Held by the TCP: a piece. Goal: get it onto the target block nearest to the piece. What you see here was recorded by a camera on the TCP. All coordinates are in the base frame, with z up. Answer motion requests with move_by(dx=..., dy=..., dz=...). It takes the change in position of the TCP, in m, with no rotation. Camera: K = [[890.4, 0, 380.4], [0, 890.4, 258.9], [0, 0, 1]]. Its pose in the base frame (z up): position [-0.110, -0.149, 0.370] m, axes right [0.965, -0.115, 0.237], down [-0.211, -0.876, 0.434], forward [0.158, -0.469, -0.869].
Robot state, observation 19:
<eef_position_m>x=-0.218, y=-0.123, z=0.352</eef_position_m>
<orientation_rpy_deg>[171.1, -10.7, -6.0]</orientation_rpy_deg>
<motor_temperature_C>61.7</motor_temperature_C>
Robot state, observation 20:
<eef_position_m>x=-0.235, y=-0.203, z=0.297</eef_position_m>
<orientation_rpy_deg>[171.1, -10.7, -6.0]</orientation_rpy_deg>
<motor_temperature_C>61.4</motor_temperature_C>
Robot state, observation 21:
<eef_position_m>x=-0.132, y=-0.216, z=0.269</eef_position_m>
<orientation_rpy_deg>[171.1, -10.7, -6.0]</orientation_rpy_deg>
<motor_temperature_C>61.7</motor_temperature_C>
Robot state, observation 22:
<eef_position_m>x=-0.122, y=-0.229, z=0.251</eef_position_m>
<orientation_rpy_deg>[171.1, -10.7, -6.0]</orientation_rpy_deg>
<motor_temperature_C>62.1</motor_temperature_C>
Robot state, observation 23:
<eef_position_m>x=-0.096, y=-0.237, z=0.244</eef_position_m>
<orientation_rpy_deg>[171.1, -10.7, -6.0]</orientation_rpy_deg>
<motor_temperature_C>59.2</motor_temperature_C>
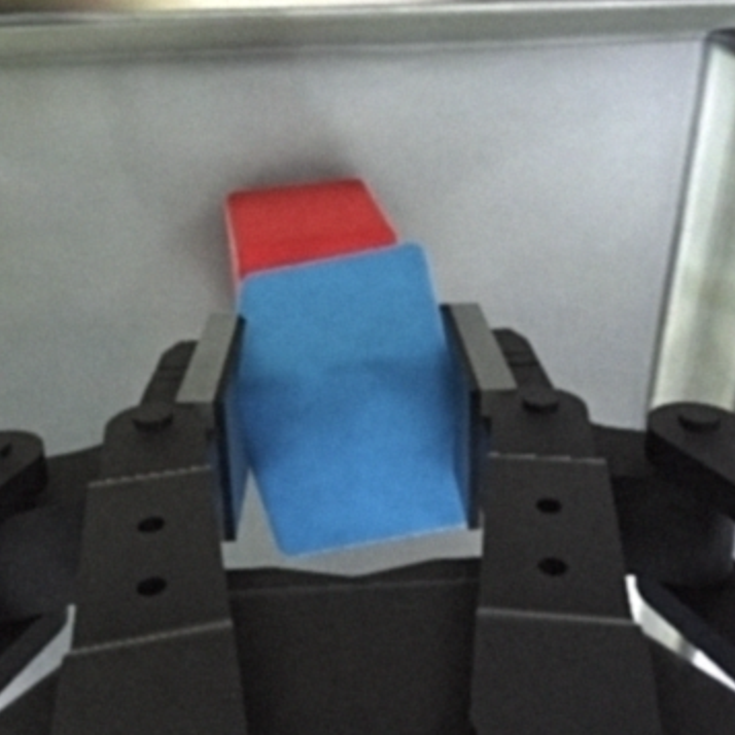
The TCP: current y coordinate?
-0.237 m
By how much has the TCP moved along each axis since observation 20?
x=0.139, y=-0.034, z=-0.053
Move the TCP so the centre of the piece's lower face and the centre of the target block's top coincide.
move_by(dx=-0.001, dy=-0.013, dz=-0.031)
